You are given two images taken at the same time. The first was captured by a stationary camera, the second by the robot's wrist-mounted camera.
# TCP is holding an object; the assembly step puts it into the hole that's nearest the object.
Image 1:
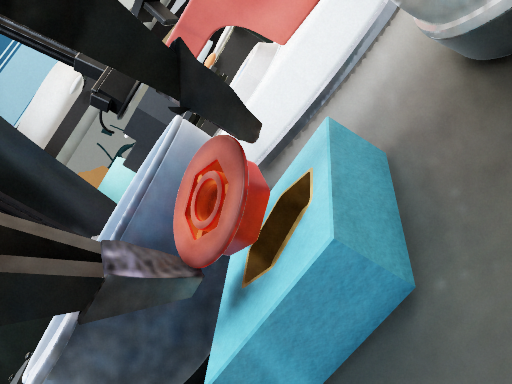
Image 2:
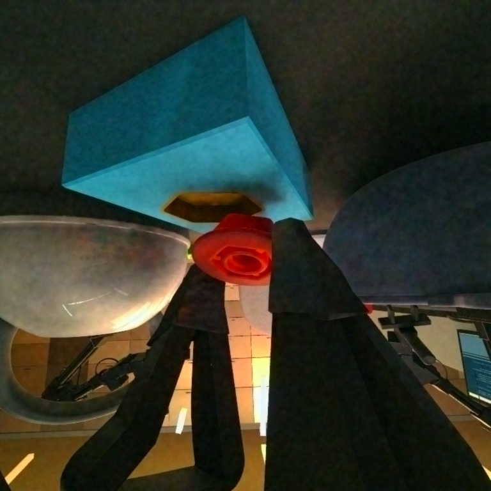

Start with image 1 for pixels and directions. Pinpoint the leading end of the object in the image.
[242, 209]

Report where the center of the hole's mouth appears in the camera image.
[277, 227]

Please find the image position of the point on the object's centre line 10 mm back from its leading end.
[212, 201]

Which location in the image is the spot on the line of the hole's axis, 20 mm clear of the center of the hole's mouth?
[211, 188]

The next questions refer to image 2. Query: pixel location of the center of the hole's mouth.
[213, 210]

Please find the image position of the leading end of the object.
[247, 236]

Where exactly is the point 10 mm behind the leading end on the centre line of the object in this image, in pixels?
[244, 258]

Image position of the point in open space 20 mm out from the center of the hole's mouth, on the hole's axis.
[214, 268]

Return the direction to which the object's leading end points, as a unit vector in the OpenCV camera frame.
[0.11, -0.82, 0.56]

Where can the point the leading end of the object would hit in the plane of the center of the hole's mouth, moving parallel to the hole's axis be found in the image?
[246, 216]

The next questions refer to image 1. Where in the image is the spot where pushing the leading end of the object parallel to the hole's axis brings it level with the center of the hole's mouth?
[265, 222]

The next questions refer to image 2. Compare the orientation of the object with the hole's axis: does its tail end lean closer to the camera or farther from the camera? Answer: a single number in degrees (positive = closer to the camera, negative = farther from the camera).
23

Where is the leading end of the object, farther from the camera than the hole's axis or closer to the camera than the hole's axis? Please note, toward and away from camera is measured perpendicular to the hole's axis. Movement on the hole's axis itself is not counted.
Farther

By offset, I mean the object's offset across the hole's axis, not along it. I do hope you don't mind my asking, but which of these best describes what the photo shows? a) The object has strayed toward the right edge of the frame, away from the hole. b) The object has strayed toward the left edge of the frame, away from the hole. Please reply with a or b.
a

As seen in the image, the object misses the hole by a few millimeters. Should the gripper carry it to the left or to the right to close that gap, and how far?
To the left, 12.0 mm

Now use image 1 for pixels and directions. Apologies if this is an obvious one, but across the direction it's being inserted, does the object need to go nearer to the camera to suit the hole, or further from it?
nearer
